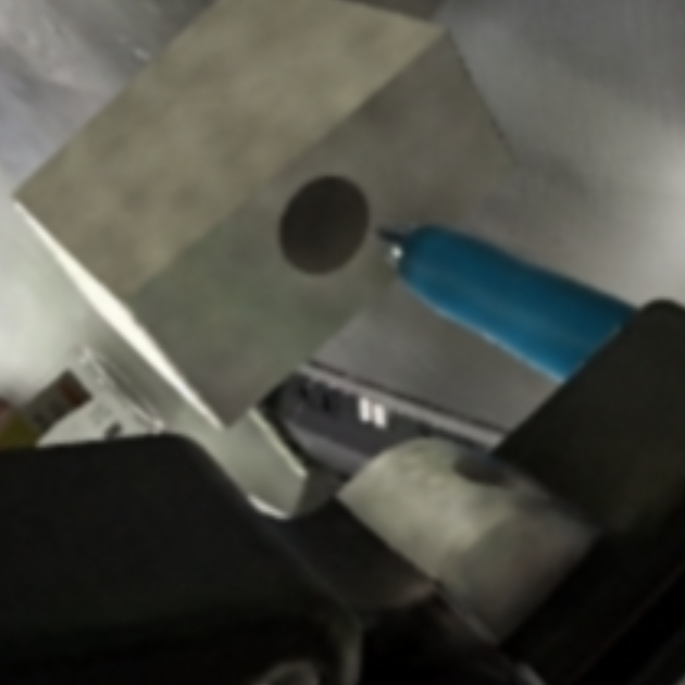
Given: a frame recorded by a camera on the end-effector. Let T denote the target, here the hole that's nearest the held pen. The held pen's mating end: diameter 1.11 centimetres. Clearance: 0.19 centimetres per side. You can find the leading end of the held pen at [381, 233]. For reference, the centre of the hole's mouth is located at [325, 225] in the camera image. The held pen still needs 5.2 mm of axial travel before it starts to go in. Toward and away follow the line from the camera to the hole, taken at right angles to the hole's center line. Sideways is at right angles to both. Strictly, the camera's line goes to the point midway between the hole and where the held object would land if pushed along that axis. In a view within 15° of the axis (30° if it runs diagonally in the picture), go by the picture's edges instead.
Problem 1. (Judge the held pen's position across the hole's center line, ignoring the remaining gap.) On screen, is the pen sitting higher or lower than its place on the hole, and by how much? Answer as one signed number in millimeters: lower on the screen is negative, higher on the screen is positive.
+3 mm
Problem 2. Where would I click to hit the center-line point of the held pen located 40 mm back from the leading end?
[557, 324]
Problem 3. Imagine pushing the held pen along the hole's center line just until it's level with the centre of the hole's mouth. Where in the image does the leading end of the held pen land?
[361, 222]
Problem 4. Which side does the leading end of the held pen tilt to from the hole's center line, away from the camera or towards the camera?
away
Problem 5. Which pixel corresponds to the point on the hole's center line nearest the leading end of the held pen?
[344, 236]
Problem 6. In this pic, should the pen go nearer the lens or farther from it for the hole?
Nearer
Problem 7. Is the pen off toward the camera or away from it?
away
